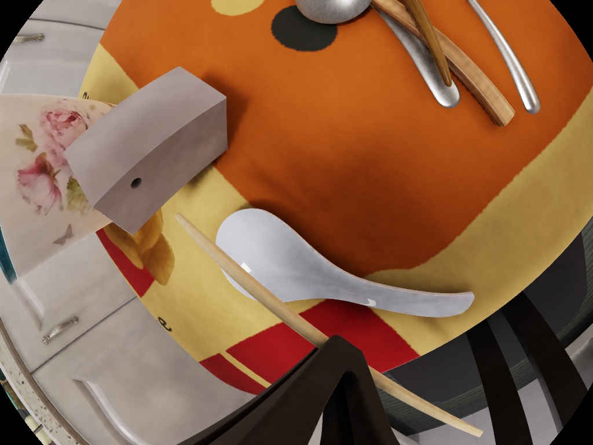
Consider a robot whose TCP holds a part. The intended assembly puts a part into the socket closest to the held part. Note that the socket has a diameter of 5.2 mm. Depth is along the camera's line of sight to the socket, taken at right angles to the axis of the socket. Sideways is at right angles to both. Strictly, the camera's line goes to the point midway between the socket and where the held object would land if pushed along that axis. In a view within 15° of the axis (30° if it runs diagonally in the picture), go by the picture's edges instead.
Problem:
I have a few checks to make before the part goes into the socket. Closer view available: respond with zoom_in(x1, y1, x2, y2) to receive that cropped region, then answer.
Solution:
zoom_in(110, 170, 220, 280)
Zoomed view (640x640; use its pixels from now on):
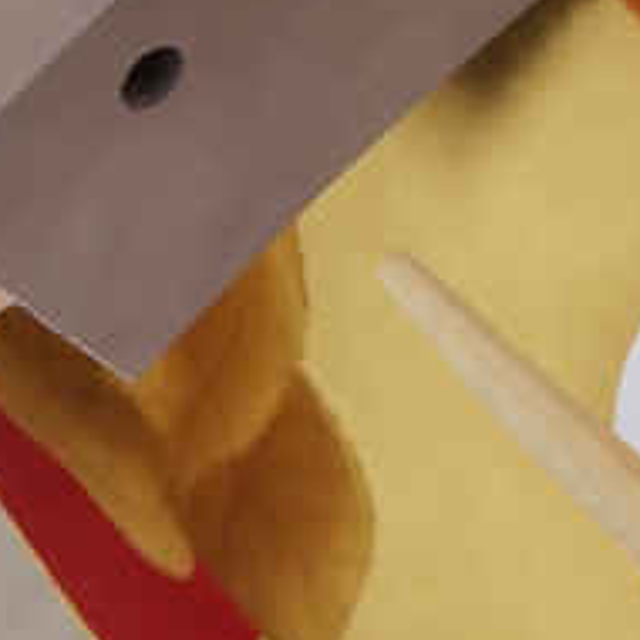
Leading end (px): [389, 260]
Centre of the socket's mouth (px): [152, 78]
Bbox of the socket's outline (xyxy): [121, 46, 183, 110]
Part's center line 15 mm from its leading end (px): [548, 422]
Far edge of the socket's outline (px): [167, 95]
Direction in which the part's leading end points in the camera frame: [-0.76, -0.65, 0.04]
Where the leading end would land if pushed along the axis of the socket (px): [205, 56]
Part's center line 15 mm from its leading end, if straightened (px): [548, 422]
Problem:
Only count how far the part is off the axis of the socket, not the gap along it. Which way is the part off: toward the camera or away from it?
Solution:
Away from the camera, 2.4 mm.
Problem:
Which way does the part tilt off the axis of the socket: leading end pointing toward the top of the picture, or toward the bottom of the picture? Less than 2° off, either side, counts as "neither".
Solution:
neither
